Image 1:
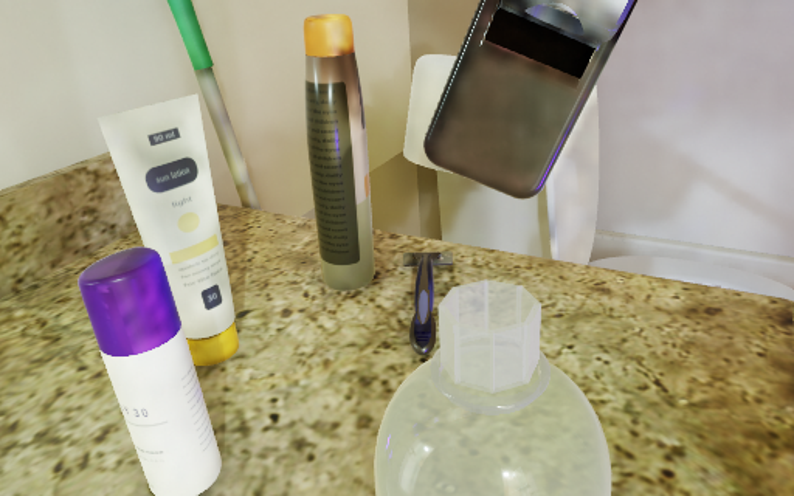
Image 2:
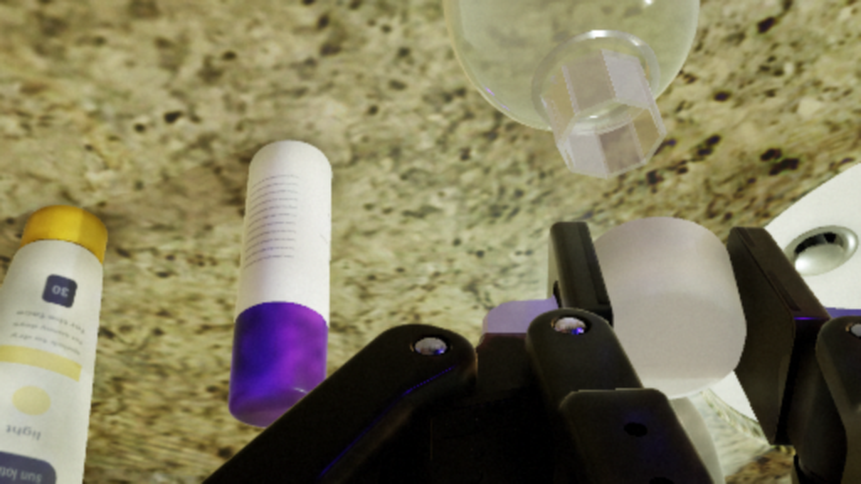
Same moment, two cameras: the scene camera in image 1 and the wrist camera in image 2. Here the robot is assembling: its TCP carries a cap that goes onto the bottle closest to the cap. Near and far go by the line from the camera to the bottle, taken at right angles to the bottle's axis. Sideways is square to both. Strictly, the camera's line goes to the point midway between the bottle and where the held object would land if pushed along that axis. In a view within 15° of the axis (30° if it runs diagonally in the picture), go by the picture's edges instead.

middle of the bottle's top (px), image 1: (489, 304)
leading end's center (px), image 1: (473, 162)
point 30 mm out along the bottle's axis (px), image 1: (489, 178)
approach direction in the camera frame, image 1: [0.07, 0.89, 0.45]
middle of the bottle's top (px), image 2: (612, 140)
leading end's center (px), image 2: (652, 275)
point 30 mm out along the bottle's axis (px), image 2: (646, 249)
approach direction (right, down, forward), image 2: [-0.08, -0.74, 0.67]
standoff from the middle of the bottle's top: 34 mm
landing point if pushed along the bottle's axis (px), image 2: (613, 151)
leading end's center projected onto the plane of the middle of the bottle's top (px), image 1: (474, 306)

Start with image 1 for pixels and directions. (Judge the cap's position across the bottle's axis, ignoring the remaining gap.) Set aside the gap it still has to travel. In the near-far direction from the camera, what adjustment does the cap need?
Move it farther from the camera.

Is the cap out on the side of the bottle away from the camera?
No

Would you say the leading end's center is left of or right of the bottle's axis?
left

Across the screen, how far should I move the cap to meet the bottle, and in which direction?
3 mm to the right

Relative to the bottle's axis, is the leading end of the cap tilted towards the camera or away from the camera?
towards

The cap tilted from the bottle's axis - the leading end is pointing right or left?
left

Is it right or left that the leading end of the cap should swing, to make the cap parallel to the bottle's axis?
right

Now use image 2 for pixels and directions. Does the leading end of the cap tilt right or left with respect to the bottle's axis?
right

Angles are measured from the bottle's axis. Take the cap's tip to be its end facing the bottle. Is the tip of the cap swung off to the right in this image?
Yes.
